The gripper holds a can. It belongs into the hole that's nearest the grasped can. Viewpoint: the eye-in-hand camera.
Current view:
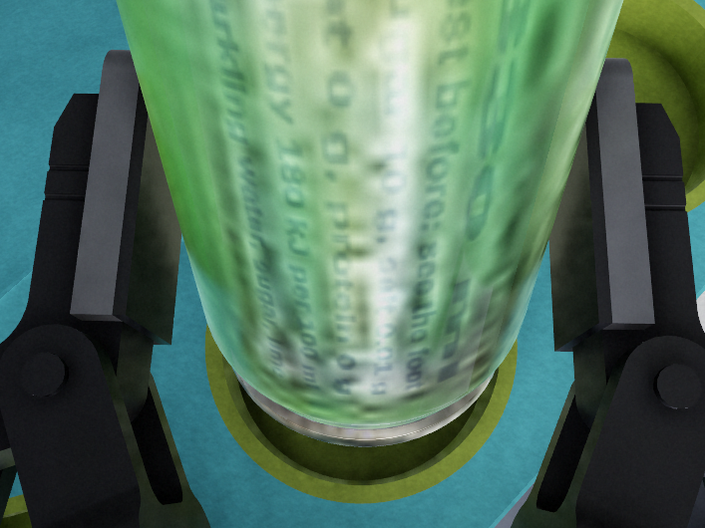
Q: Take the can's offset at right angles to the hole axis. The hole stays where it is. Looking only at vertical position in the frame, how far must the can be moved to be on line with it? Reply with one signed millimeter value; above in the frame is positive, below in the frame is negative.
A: -2.4 mm
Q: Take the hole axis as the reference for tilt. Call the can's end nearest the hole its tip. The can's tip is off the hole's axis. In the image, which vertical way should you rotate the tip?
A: Up
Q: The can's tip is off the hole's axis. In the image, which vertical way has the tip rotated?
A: Down
